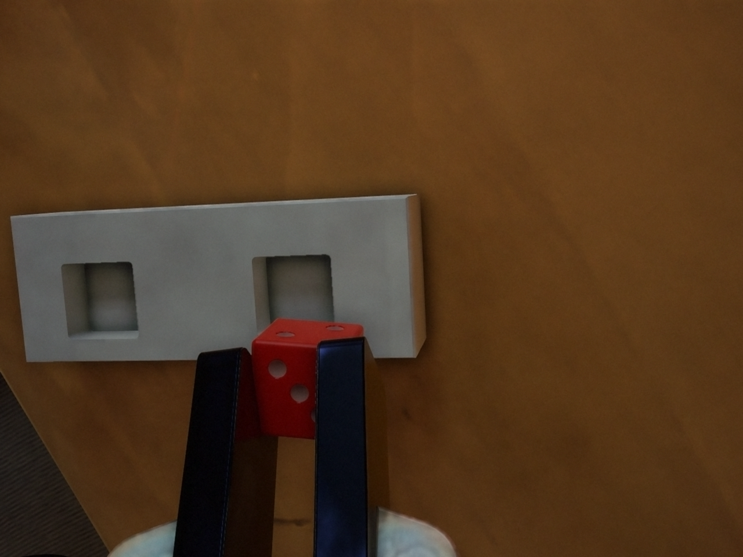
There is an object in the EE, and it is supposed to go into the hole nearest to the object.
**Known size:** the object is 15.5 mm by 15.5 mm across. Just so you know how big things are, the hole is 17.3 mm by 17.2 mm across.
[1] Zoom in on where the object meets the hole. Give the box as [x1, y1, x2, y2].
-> [160, 190, 480, 510]
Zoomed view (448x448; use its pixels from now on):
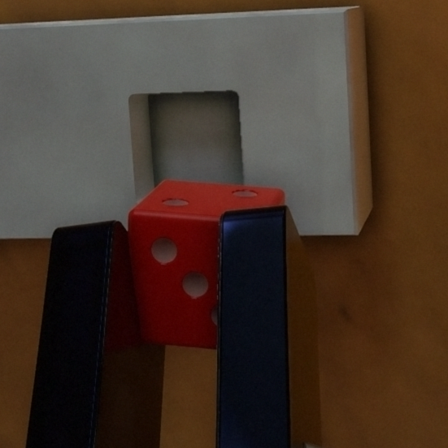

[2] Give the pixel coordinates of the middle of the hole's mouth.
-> [186, 148]

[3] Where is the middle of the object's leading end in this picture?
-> [221, 243]

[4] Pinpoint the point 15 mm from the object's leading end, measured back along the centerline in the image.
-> [194, 282]

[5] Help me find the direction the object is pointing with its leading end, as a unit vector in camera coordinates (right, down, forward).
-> [0.13, -0.18, 0.98]

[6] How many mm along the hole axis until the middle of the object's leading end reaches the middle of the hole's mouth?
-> 29 mm

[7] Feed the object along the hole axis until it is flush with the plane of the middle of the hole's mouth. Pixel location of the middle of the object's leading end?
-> [269, 197]

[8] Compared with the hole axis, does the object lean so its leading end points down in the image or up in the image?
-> up

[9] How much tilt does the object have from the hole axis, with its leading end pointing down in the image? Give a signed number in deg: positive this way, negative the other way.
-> -2.5

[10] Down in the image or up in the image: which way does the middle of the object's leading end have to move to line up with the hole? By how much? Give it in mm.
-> up, 7 mm

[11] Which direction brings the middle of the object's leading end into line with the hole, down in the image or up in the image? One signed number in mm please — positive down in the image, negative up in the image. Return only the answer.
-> -7

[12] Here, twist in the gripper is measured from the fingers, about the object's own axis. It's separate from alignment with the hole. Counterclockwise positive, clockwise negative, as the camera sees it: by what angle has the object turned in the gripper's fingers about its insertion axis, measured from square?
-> -9.6°

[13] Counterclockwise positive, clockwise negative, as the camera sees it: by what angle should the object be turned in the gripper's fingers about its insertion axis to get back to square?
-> 9.6°

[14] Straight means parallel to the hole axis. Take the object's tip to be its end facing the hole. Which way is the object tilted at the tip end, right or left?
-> Left

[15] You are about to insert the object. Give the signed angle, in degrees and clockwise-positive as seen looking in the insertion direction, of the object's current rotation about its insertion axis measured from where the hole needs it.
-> +6.2°

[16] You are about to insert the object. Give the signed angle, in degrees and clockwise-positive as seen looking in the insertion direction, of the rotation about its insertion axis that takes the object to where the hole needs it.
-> -6.2°

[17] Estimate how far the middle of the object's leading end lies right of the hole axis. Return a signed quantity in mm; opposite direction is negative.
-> +13

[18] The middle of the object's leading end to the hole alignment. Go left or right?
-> left
